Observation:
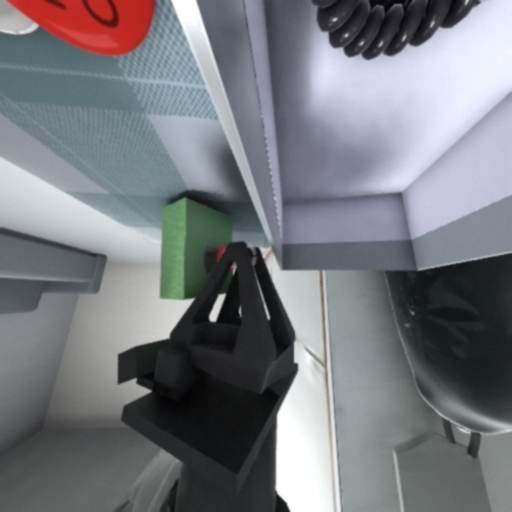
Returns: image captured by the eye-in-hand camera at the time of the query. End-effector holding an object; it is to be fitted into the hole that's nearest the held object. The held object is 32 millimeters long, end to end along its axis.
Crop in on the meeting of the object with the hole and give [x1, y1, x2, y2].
[170, 210, 270, 310]
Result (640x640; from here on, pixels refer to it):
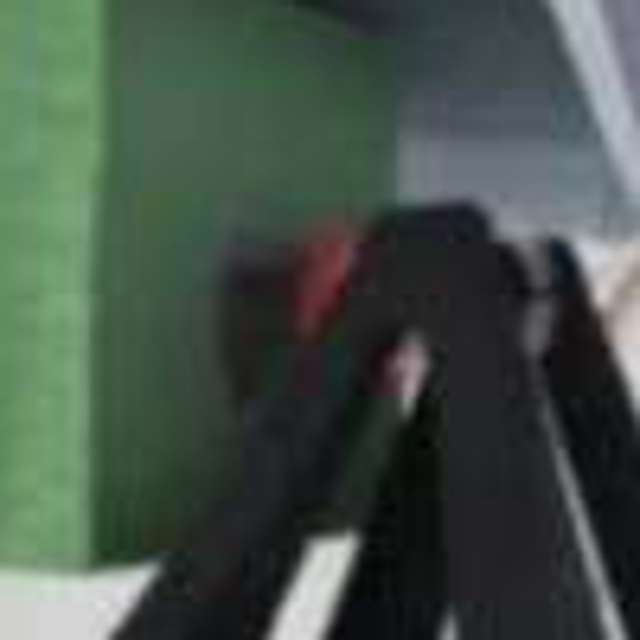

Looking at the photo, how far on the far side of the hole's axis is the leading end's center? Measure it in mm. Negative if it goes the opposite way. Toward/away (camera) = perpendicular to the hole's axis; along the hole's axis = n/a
-6.2

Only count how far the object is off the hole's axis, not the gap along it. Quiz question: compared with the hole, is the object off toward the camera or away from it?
Toward it
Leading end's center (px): [350, 315]
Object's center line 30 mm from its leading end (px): [533, 291]
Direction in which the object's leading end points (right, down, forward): [-0.83, 0.10, 0.54]
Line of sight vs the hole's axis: 43°
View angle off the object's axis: 46°
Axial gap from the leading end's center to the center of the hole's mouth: 19.6 mm
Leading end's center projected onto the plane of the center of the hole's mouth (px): [252, 327]
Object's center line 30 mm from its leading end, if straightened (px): [534, 292]
